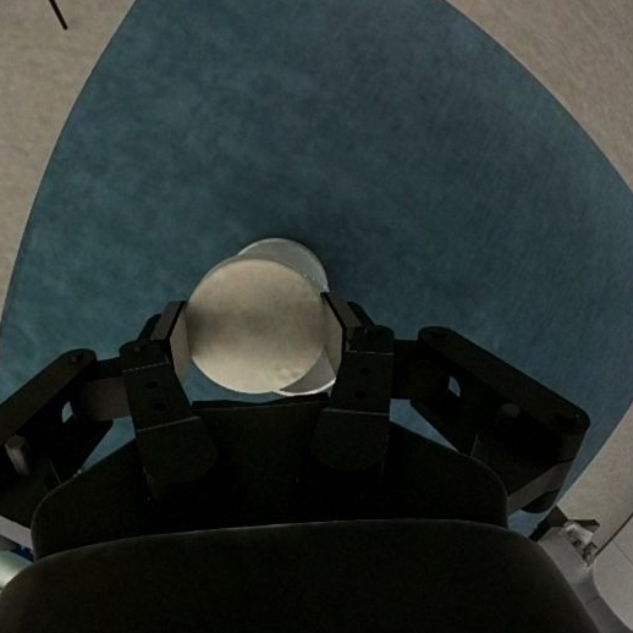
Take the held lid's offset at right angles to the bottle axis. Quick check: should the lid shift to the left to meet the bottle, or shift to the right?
It should shift to the right.

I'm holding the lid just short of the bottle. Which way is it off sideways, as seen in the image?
Left.

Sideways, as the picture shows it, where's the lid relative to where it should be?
Too far left

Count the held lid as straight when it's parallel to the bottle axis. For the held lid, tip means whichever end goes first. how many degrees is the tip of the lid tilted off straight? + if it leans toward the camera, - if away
-4°

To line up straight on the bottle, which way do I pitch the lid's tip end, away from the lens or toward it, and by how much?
Toward the lens, 4°

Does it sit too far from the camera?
No.
